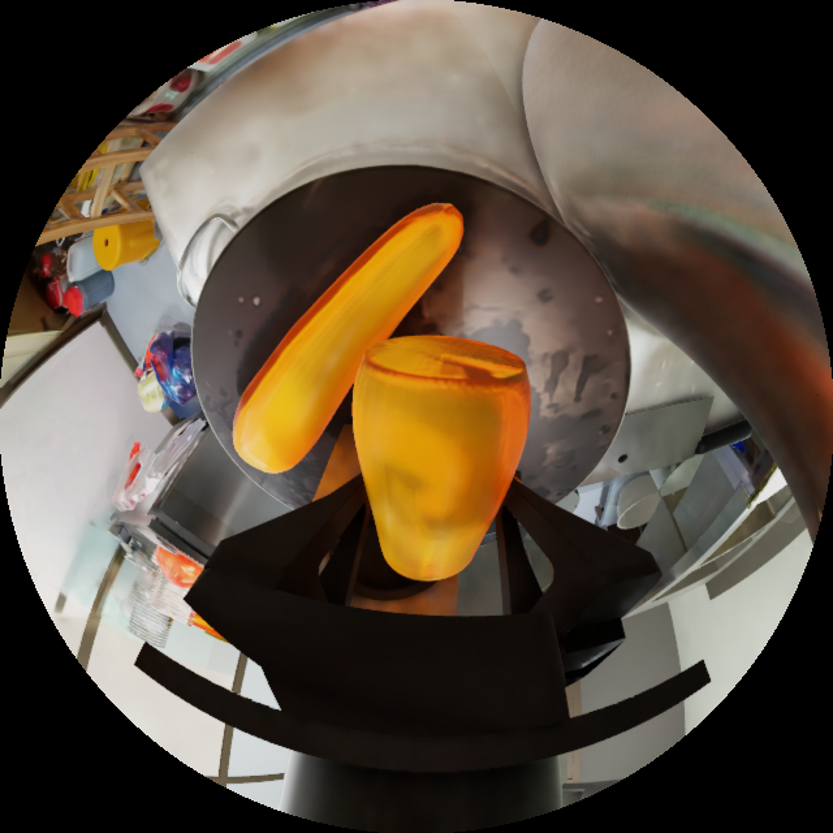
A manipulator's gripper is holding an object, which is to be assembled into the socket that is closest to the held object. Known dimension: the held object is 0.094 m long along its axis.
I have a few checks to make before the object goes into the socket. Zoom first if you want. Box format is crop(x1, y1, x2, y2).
crop(250, 280, 590, 620)
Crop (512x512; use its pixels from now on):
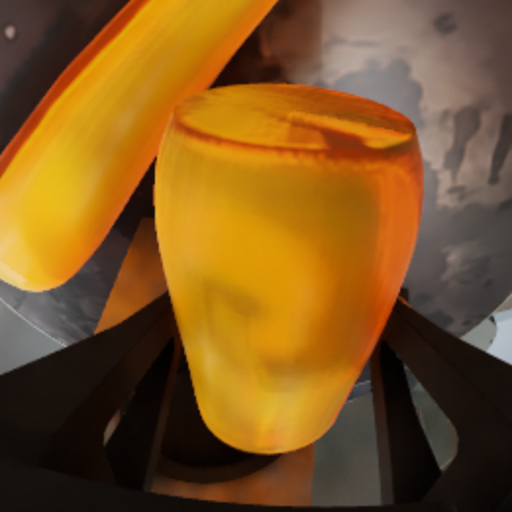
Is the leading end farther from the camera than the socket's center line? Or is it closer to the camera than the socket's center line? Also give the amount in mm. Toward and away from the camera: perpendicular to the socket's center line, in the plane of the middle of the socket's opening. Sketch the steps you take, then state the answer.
Leading end at [270, 399], socket at [211, 403]
Gap along the axis ≈ 5.0 mm
Pushed straight in, it lands at [269, 405]
Its miss has a component of 2.7 px closer to the camera
Scale that way ≈ 2.66 px/mm
Offset = 2.7 / 2.66 = 1.0 mm
Answer: closer, 1.0 mm
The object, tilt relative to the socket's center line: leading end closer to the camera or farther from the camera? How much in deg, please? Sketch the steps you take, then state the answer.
Leading end at [270, 399]
50 mm back along its center line: [283, 282]
If it were straight, that would be at [280, 311]
The difference has a component of 31.3 px farther from the camera
At about 3.28 px/mm, that's 31.3 / 3.28 = 9.5 mm
Its back end leans asin(9.5 / 50) = 11° that way, so its leading end points closer to the camera
Answer: closer, 11°
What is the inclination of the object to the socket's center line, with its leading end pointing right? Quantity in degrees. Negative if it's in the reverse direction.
-2
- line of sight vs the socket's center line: 24°
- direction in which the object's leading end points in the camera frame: [-0.04, 0.87, 0.49]
